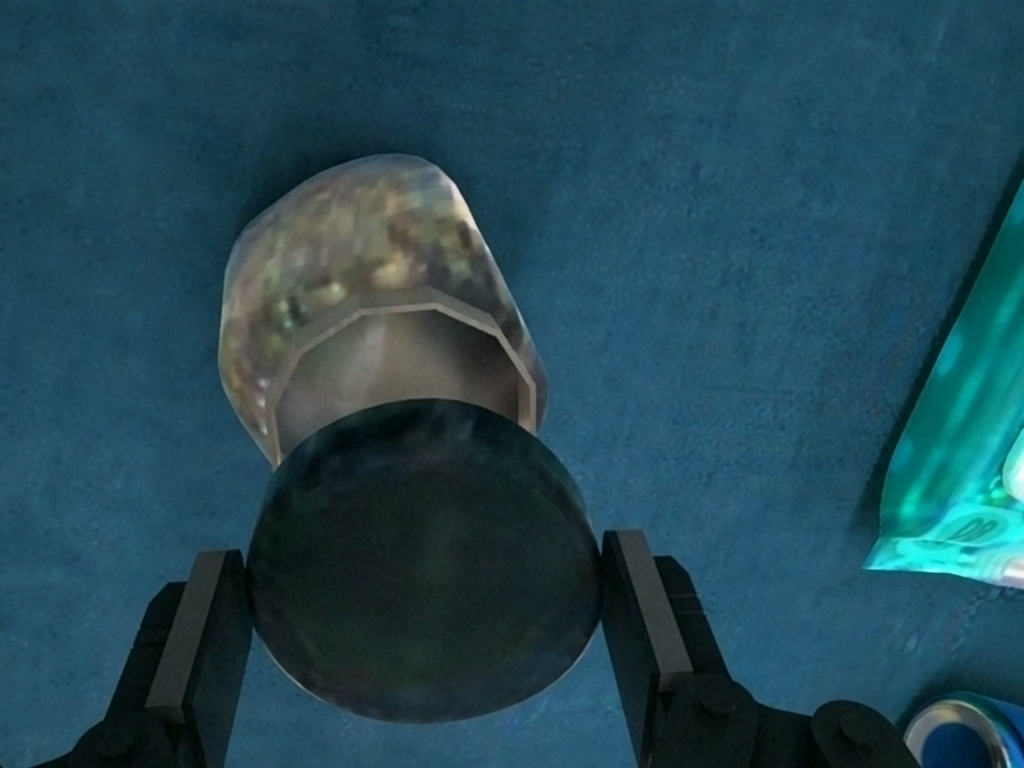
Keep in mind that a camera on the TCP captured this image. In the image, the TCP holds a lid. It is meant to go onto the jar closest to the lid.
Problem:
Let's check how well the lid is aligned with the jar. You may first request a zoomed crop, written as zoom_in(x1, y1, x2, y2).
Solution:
zoom_in(50, 198, 620, 768)
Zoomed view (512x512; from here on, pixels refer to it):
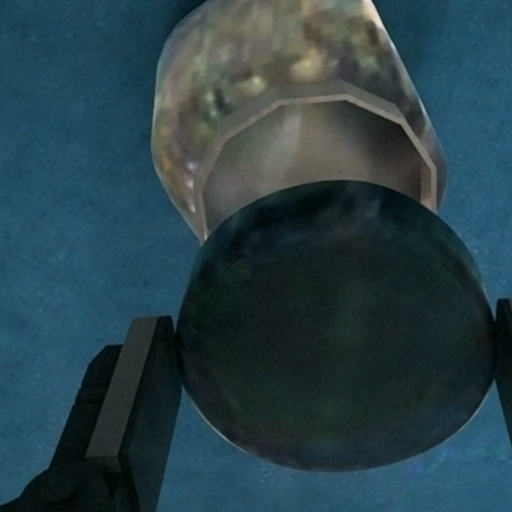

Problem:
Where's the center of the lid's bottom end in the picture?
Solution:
(341, 315)

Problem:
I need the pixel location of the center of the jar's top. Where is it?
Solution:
(320, 210)

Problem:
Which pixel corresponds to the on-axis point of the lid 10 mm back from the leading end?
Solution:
(341, 346)

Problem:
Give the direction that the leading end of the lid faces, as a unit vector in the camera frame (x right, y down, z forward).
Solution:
[-0.10, -0.48, 0.87]

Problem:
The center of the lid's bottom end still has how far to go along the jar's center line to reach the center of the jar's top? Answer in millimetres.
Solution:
32 mm

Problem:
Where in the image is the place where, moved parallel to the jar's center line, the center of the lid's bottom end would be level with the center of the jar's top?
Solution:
(322, 240)

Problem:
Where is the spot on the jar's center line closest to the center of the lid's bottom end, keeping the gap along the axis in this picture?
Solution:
(338, 281)

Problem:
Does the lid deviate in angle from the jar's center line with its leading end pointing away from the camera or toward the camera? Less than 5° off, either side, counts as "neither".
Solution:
neither

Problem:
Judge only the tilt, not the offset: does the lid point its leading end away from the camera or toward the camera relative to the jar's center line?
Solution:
toward

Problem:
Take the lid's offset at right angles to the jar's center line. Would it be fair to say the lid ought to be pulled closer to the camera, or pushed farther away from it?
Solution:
pulled

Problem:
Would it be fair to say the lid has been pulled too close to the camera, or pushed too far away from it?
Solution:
pushed

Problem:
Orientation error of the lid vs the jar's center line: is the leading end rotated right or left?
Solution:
right

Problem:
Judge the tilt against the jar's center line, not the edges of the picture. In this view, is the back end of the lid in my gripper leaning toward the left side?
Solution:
Yes
